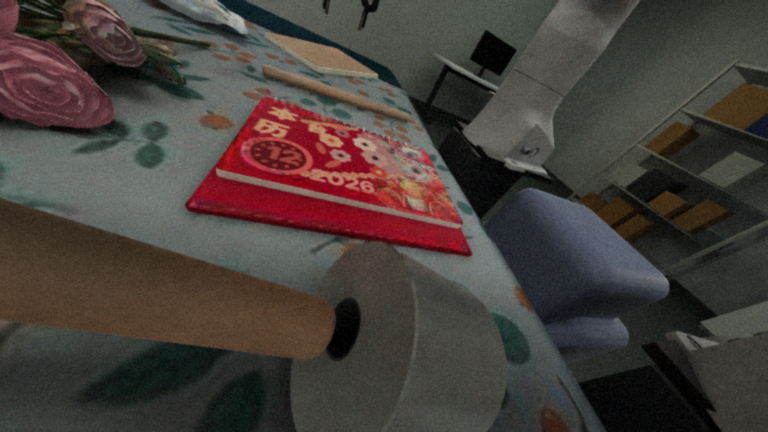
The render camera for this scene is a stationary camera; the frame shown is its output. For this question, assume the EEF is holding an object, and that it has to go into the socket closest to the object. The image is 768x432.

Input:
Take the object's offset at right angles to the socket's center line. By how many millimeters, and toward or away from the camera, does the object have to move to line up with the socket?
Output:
3.9 mm away from the camera.
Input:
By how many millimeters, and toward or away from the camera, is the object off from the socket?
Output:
3.9 mm toward the camera.
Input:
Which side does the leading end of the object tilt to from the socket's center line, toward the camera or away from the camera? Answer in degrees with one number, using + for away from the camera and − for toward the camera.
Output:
0
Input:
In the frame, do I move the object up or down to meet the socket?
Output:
up
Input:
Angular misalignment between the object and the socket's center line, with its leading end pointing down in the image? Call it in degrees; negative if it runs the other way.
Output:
0
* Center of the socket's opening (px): (342, 327)
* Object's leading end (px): (327, 329)
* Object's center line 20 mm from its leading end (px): (256, 314)
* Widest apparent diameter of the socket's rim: 60 px
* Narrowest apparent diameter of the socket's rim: 30 px
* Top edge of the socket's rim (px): (349, 299)
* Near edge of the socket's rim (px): (357, 330)
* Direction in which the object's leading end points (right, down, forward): [0.70, 0.46, 0.54]
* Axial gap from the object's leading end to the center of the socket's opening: 7.4 mm
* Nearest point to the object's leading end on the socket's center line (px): (322, 322)
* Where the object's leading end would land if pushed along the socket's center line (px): (347, 334)
